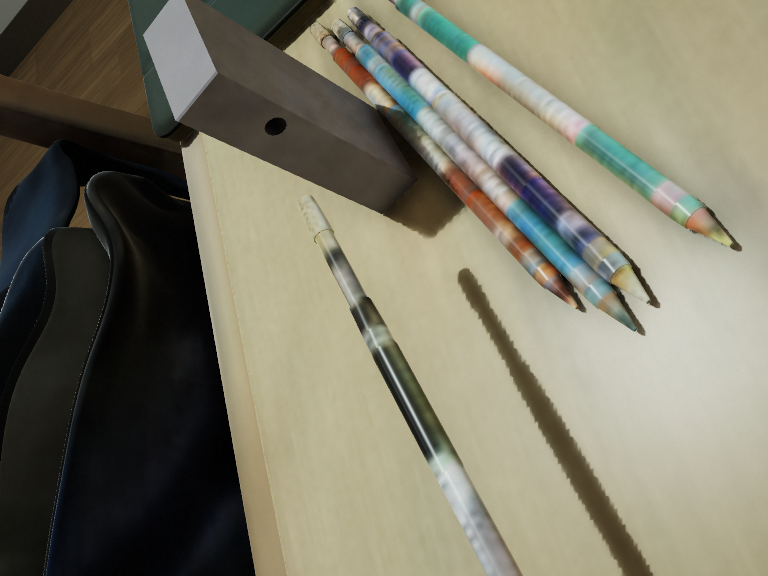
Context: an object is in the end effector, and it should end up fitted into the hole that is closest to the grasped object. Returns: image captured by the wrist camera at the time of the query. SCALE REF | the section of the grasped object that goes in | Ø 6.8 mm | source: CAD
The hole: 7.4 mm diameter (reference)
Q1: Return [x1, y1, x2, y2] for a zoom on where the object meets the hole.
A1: [170, 100, 380, 310]
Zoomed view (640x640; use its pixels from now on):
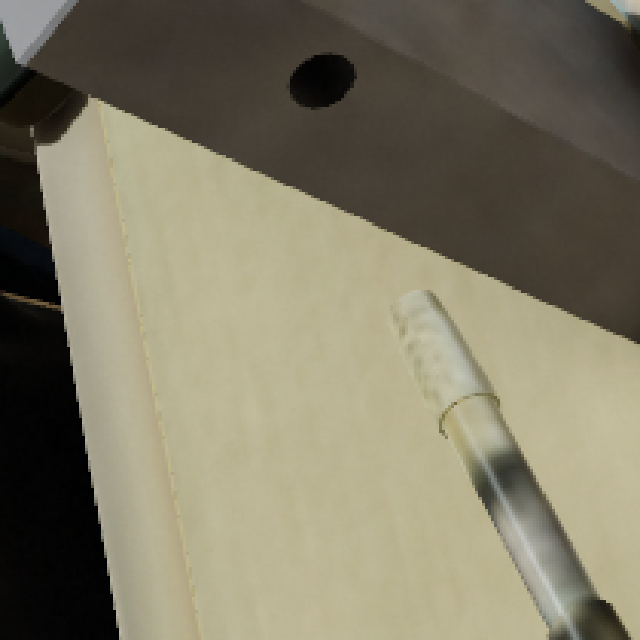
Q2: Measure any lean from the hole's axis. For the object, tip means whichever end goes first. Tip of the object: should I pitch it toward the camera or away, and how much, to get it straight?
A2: Away, 3°
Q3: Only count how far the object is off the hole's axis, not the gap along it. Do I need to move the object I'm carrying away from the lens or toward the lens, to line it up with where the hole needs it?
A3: I need to move it toward the lens.
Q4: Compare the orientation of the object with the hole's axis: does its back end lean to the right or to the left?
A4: Right
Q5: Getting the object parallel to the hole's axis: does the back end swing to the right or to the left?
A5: Left
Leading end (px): (410, 305)
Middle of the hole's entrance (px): (322, 81)
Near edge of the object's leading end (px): (403, 289)
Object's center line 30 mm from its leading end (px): (530, 528)
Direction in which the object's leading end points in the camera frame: [-0.43, -0.77, 0.47]
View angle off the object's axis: 53°
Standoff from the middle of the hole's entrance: 27 mm
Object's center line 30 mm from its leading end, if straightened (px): (515, 525)
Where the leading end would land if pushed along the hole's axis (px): (327, 130)
